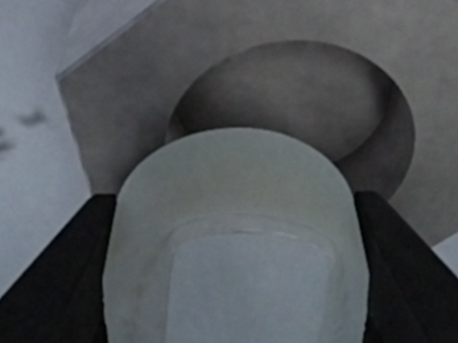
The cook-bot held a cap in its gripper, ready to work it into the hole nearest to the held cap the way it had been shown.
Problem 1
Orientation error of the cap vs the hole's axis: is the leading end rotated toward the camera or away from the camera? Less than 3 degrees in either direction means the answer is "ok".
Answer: ok
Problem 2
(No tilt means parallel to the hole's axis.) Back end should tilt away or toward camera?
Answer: toward
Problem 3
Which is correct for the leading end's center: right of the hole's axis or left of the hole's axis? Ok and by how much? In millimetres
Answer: left, 8.2 mm
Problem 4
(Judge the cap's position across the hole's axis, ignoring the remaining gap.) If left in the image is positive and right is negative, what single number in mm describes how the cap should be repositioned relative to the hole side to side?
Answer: -8.2 mm
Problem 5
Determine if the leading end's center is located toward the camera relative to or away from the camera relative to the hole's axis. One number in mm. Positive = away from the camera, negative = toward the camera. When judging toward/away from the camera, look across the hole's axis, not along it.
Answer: +7.4
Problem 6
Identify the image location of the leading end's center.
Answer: x=235, y=223
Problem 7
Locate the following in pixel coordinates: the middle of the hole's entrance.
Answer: x=291, y=148
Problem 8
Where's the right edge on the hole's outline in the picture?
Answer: x=415, y=137
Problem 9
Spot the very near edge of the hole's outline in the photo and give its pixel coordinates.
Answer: x=284, y=40
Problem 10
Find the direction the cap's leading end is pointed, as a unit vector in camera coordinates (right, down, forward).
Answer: [-0.04, -0.45, 0.89]
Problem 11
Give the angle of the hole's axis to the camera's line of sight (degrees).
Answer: 38 degrees
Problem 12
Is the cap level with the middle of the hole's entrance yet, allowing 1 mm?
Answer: no
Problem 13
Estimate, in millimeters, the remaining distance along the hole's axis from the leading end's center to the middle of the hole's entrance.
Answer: 5.1 mm
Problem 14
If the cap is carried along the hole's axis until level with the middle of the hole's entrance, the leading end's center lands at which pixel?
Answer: x=234, y=196
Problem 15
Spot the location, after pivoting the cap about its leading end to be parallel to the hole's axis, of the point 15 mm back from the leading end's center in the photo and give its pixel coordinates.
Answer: x=238, y=316
